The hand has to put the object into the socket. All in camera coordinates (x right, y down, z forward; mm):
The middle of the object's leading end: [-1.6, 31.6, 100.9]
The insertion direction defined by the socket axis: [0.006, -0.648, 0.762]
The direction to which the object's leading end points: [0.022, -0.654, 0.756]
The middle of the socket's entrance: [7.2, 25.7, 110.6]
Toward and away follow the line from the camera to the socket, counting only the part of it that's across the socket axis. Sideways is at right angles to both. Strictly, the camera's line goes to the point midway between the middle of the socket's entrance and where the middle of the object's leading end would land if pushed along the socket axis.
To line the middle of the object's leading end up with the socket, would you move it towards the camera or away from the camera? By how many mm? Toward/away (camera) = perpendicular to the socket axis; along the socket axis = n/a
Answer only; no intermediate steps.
2.0 mm away

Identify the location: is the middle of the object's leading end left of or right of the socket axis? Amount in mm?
8.7 mm left

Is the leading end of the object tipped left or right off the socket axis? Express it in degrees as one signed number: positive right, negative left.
1
